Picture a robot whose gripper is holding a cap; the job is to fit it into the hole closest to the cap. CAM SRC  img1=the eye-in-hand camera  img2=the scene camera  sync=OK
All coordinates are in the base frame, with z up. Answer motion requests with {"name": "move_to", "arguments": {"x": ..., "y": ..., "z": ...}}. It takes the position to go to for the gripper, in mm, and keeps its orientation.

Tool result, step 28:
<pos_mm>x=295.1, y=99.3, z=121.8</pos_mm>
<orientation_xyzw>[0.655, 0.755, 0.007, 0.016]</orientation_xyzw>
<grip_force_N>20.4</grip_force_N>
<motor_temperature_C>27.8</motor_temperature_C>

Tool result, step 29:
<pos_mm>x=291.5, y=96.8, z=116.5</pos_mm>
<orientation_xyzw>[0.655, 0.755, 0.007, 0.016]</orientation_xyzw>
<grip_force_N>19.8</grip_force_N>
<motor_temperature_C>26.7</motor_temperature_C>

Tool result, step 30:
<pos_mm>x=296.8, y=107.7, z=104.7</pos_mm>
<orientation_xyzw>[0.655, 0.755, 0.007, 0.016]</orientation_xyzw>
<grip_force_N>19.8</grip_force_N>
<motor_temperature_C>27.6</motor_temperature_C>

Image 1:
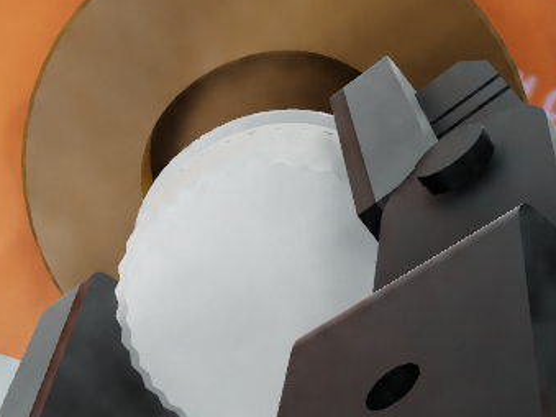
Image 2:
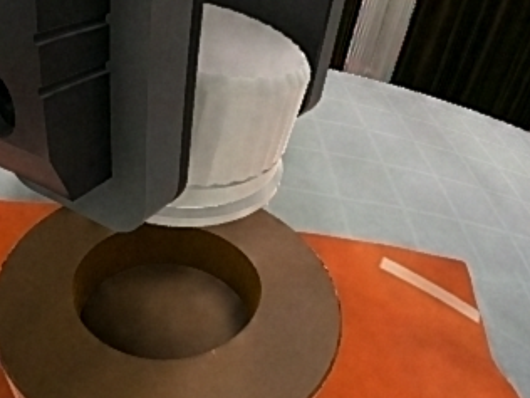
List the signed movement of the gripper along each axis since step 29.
x=5.3, y=10.9, z=-11.8
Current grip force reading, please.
19.8 N
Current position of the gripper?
x=296.8, y=107.7, z=104.7
